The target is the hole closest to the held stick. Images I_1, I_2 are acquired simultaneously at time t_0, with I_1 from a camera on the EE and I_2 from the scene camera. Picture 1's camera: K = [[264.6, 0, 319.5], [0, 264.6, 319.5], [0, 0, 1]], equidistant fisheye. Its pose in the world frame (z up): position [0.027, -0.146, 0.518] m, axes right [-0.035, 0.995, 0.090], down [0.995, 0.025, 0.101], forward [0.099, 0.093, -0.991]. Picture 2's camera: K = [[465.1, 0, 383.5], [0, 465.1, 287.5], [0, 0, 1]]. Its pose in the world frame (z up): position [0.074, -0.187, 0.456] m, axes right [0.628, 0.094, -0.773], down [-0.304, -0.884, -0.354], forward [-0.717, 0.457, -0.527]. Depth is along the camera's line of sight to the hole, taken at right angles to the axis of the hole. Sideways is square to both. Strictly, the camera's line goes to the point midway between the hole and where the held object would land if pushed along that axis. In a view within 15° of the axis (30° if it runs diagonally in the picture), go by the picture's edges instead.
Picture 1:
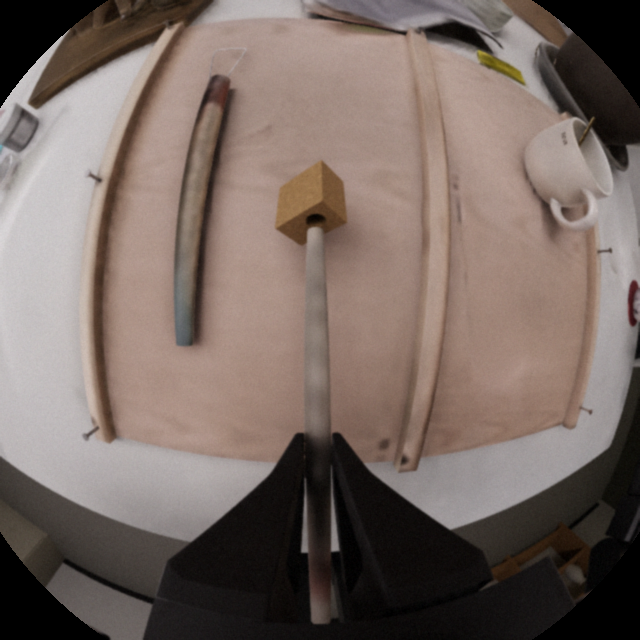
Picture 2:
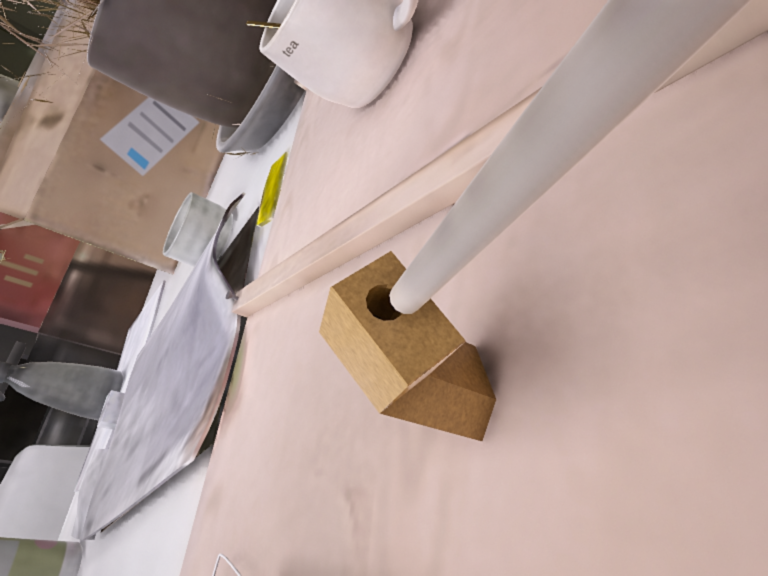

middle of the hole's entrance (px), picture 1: (315, 220)
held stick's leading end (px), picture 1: (315, 231)
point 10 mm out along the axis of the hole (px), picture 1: (316, 236)
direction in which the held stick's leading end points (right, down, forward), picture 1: [-0.01, -0.97, 0.25]
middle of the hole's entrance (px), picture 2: (385, 302)
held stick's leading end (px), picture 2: (405, 298)
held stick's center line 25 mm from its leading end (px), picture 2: (451, 247)
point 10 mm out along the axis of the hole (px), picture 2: (395, 284)
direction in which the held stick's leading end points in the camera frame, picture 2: [-0.32, 0.42, 0.85]
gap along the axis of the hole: 3 mm
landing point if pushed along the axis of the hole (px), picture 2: (401, 304)
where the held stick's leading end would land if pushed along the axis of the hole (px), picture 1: (315, 226)
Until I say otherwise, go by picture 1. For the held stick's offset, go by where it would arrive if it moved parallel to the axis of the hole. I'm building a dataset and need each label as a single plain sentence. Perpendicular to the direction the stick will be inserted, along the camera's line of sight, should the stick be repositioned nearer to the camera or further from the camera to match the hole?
It should be repositioned nearer to the camera.
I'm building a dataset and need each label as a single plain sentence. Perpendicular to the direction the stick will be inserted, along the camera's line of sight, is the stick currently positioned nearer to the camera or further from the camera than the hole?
It is positioned further from the camera.
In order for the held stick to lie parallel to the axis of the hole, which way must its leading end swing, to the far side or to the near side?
far side
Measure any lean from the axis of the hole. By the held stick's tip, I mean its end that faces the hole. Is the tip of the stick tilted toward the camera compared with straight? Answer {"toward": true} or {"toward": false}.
{"toward": true}
